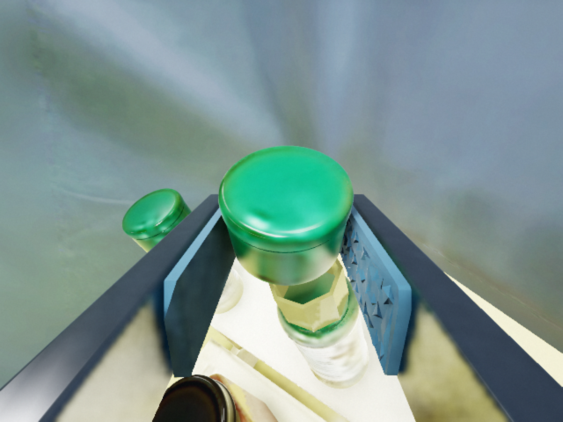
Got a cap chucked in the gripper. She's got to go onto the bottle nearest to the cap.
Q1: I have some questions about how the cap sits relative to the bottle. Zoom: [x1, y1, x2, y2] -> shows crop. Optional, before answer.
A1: [150, 160, 350, 360]
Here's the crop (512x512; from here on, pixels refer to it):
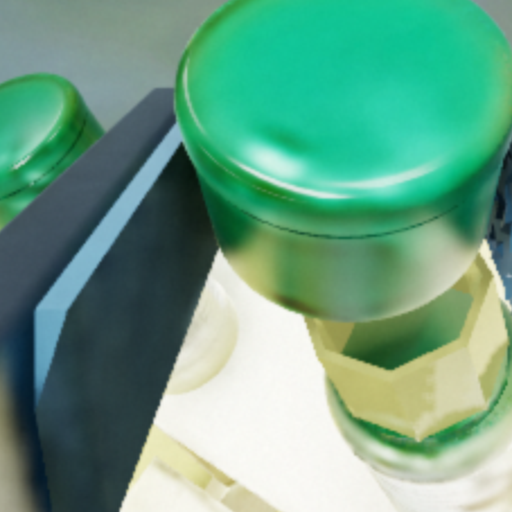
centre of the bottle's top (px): (390, 284)
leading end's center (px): (349, 195)
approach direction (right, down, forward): [0.28, 0.68, 0.68]
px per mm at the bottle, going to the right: 7.0
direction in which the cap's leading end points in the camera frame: [0.03, 0.65, 0.76]
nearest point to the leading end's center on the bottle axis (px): (353, 197)
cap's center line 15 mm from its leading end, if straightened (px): (313, 111)
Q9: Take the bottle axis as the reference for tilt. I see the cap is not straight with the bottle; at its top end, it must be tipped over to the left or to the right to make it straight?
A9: It must be tipped to the left.
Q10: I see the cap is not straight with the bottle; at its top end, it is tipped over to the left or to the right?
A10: It is tipped to the right.
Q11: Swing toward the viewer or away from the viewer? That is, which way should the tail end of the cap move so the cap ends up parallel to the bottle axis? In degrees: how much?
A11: away, 8°
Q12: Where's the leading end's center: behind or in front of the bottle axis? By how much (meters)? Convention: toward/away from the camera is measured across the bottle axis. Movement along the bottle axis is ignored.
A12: behind, 0.0005 m
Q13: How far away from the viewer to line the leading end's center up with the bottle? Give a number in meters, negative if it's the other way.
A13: -0.0005
